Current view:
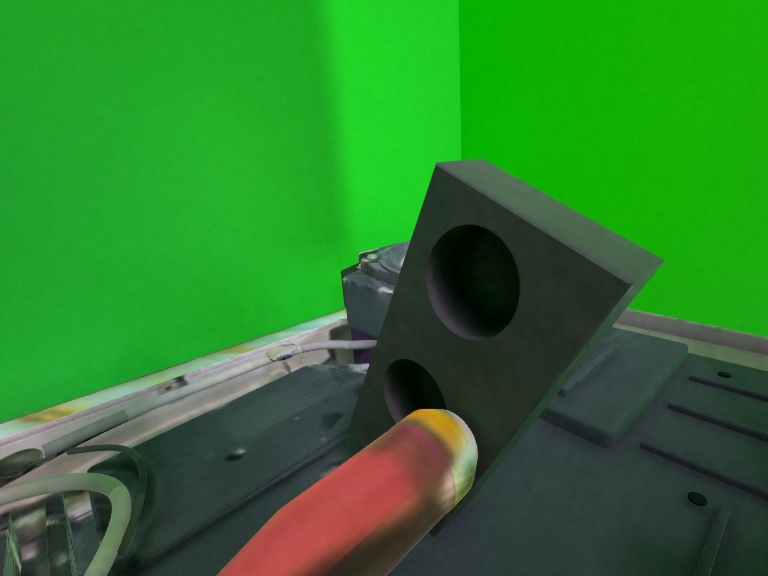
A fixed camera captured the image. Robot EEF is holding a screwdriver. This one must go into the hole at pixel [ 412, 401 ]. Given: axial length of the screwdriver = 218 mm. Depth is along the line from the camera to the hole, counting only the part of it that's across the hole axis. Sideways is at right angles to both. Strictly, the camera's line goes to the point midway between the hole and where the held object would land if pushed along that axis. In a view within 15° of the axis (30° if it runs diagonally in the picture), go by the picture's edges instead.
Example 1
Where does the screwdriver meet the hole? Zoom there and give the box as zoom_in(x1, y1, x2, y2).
zoom_in(190, 126, 640, 576)
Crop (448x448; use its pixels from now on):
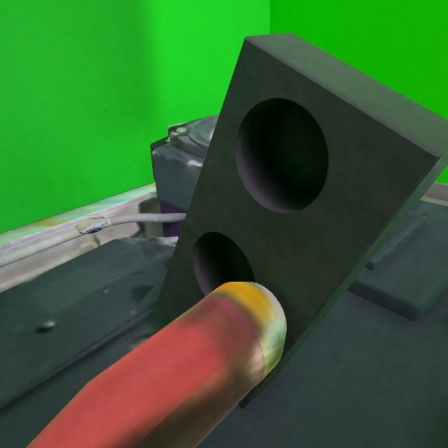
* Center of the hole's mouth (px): (221, 274)
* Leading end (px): (260, 312)
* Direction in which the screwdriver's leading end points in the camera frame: [0.73, -0.27, 0.63]
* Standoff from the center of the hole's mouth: 1.0 mm
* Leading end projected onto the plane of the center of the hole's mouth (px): (262, 310)
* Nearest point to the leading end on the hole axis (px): (219, 275)
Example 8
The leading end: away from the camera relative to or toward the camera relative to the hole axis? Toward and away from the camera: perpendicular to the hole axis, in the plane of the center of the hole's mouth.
Toward
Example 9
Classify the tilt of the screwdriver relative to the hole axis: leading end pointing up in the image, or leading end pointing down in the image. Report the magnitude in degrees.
Up, 1°
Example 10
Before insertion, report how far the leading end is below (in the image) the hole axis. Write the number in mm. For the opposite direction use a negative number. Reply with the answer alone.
17.0
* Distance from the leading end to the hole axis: 18.8 mm
